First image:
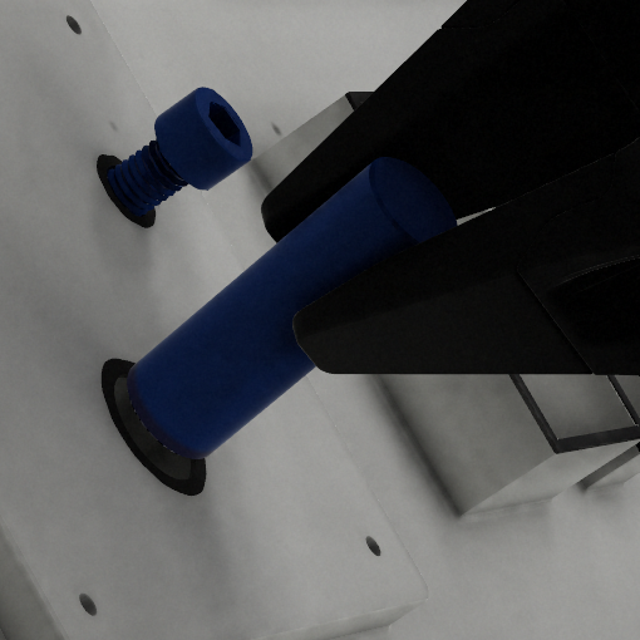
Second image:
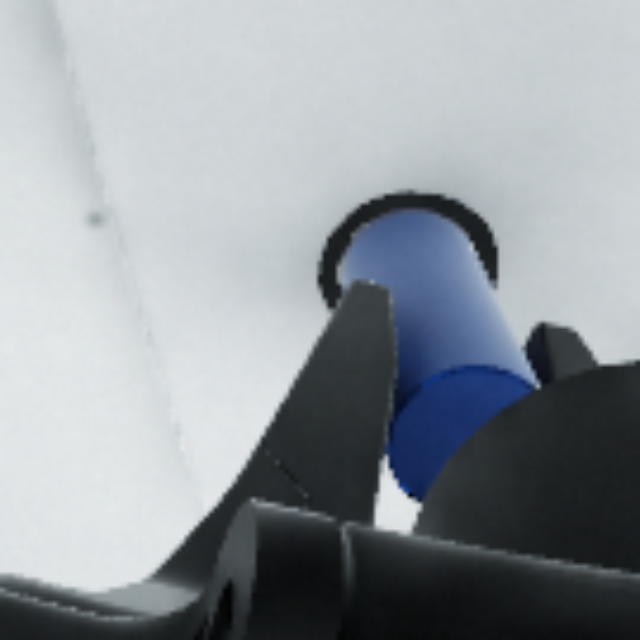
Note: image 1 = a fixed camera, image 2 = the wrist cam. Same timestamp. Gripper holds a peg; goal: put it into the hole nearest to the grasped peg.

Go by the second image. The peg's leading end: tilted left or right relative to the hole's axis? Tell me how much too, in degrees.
left, 3°
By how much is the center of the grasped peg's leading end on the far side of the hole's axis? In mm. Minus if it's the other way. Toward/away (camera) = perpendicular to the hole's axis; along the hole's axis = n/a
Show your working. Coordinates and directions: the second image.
The second image: leading end at (408, 270), hole at (408, 271)
The first image: leading end at (169, 412), hole at (155, 426)
Let g be the gap along the axis, d the offset away from the second image's camera, and s the offset to the right in the second image
s ≈ 0.0 mm
In the second image it looks -0.1 mm out along the axis: 0.48 g + 0.88 d = -0.1
In the first image it looks 2.7 mm out along the axis: 0.91 g + 0.4 d + 0.1 s = 2.7
Solving: g = 4.0 mm, d = -2.3 mm
Final answer: -2.3
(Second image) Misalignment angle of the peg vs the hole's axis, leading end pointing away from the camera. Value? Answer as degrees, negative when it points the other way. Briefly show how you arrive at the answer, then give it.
Leading end at (408, 270)
30 mm back along its center line: (443, 363)
If it were straight, that would be at (434, 401)
The difference has a component of 33.4 px toward the camera
At about 7.94 px/mm, that's 33.4 / 7.94 = 4.2 mm
Its tail end leans asin(4.2 / 30) = 8° that way, so its leading end points away from the camera
Final answer: 8
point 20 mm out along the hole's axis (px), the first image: (265, 351)
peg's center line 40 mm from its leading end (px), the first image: (364, 246)
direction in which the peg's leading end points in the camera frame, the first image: [-0.63, 0.56, 0.53]
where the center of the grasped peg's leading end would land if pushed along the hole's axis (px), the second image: (405, 255)
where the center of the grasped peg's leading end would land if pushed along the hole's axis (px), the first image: (147, 427)
